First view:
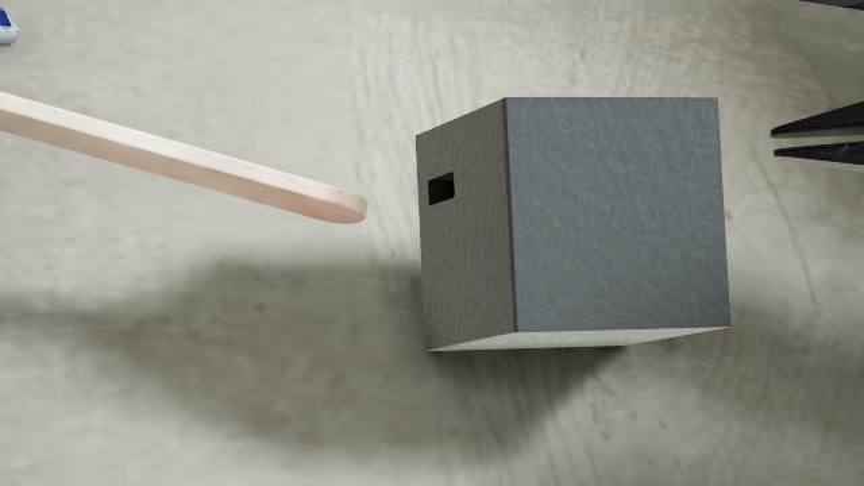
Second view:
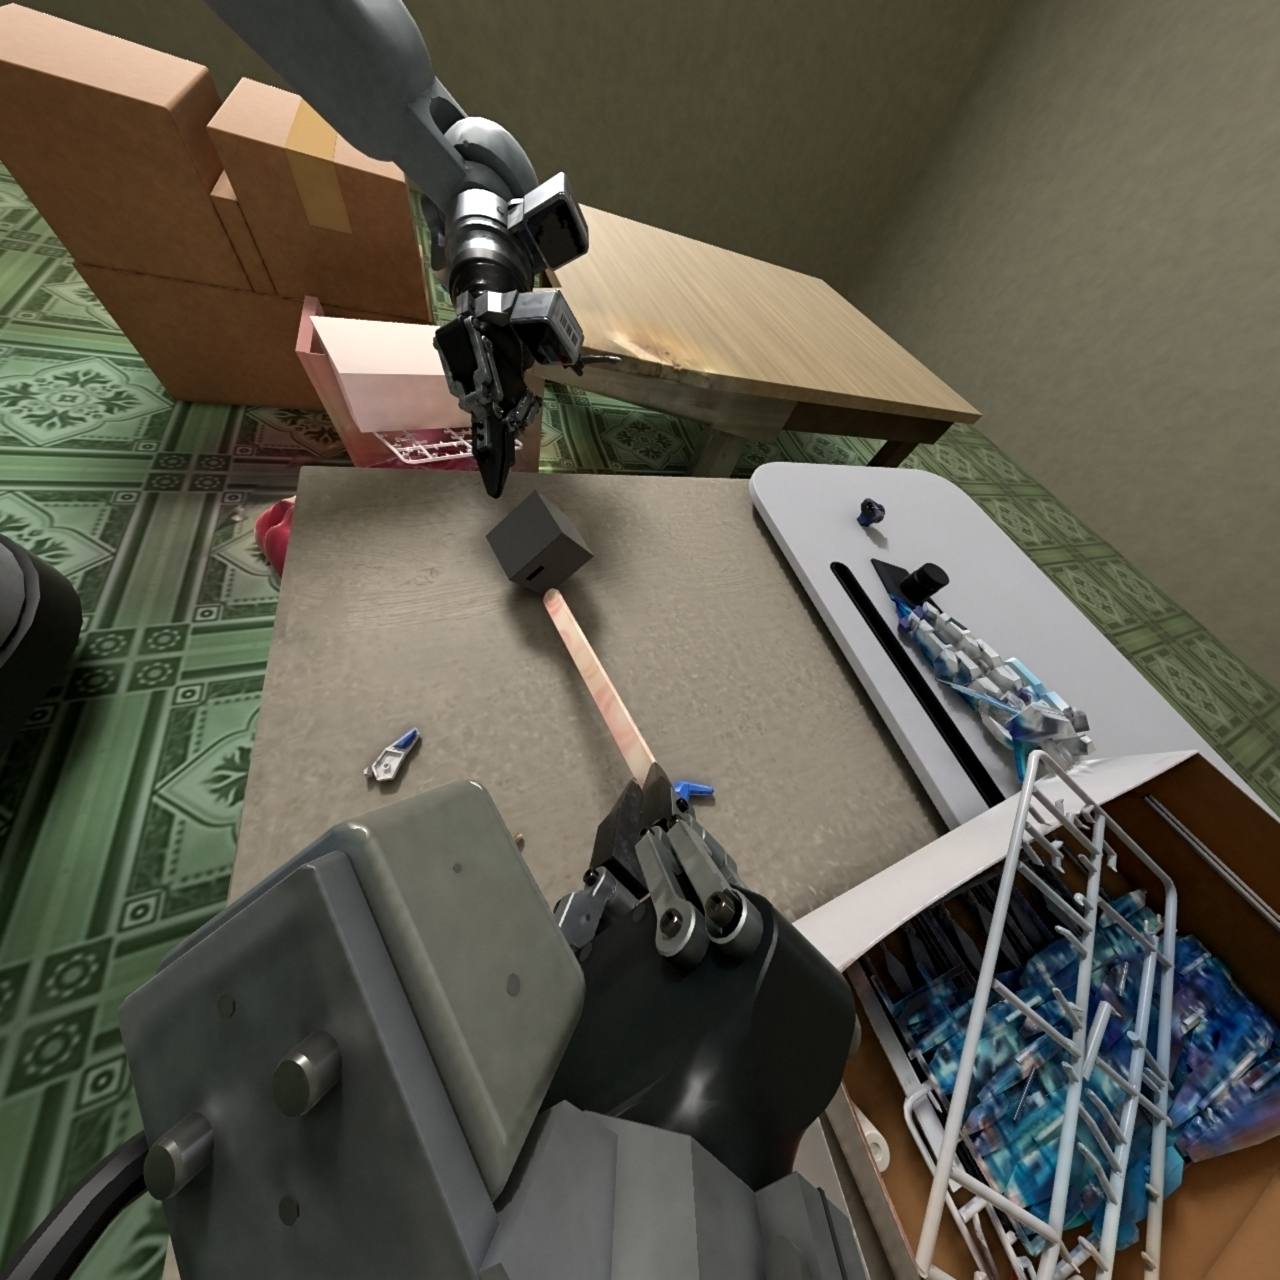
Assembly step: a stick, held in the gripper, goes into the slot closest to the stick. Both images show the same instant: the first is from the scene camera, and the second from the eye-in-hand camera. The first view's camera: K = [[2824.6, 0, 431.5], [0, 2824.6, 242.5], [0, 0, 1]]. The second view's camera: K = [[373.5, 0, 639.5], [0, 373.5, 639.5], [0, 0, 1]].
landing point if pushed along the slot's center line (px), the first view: x=441, y=212
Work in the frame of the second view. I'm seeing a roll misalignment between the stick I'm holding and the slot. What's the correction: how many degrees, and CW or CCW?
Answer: 5° CW
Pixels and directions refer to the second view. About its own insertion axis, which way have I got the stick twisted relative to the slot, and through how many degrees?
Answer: Counterclockwise, through 5 degrees.
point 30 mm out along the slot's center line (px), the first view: x=301, y=189
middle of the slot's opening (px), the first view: x=441, y=188
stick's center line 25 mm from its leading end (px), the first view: x=250, y=182
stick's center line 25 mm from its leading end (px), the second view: x=560, y=613
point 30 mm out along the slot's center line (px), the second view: x=552, y=604
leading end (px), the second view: x=548, y=592
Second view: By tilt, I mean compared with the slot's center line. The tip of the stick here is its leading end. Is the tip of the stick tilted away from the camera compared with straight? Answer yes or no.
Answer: yes
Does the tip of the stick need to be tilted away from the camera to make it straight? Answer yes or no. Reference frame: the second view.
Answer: no
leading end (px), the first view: x=363, y=213
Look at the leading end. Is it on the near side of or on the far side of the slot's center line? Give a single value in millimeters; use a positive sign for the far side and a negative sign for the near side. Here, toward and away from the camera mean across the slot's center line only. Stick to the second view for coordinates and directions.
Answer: 4.7
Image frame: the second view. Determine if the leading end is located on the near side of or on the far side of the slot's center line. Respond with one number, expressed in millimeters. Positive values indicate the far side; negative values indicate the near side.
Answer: 4.7
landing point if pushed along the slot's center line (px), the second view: x=539, y=575
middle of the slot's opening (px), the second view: x=535, y=573
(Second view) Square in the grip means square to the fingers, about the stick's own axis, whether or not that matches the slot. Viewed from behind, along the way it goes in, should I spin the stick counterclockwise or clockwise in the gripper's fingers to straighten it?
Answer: clockwise
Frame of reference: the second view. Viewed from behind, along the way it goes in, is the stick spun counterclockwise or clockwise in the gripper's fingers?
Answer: counterclockwise
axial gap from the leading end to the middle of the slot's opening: 16.9 mm
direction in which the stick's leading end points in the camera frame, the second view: [-0.47, -0.68, 0.57]
